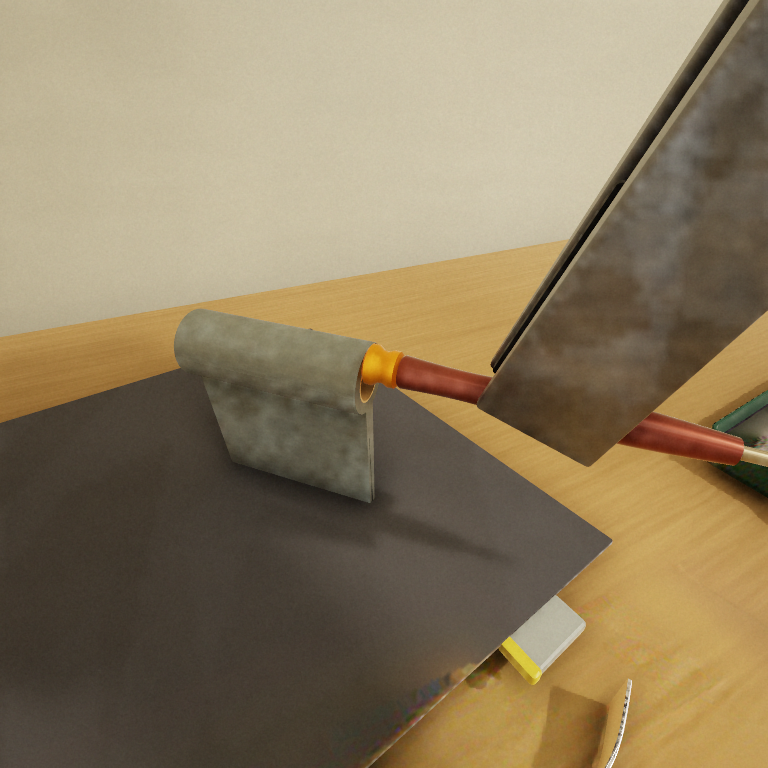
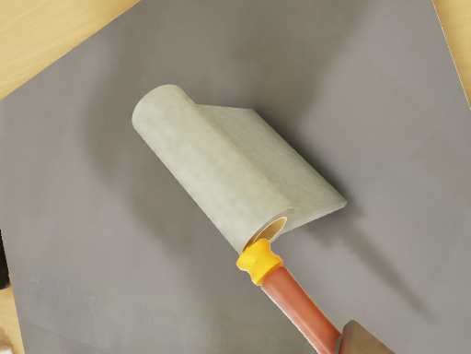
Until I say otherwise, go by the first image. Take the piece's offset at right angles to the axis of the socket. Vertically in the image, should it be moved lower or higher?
Lower
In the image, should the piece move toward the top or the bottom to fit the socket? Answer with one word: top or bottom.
bottom
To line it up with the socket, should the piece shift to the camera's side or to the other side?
the other side
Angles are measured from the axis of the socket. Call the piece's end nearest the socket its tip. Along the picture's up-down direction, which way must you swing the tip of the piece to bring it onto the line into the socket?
Downward
